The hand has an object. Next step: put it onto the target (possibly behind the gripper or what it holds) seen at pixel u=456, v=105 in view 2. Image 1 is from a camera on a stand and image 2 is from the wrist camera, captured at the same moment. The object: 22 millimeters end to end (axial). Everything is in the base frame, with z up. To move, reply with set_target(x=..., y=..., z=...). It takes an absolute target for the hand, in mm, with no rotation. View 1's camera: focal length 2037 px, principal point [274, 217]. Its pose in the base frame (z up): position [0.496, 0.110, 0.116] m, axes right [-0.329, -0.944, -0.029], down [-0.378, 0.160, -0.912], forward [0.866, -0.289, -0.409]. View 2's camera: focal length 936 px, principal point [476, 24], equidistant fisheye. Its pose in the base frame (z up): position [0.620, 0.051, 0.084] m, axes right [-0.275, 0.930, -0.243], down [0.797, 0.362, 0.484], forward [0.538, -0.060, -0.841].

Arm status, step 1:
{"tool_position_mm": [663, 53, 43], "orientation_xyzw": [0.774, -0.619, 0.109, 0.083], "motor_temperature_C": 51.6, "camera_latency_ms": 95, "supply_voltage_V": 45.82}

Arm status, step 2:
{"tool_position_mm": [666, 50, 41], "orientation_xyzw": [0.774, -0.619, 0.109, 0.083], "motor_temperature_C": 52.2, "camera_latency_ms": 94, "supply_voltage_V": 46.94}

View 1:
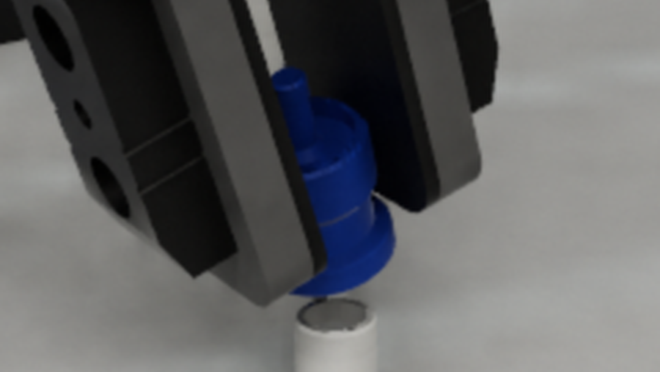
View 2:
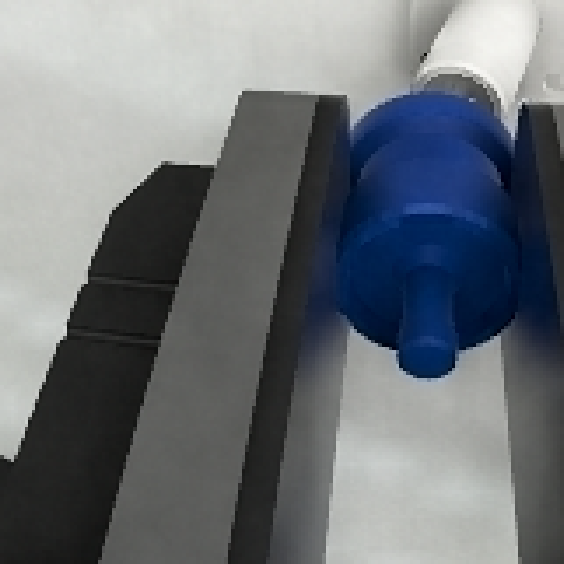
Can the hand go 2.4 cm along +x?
set_target(x=690, y=50, z=41)
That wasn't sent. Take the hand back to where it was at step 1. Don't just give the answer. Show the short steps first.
Now at [666, 50, 41]
Move by [-3, 3, 2]
x: 666 - 3 = 663
y: 50 + 3 = 53
z: 41 + 2 = 43
Answer: set_target(x=663, y=53, z=43)
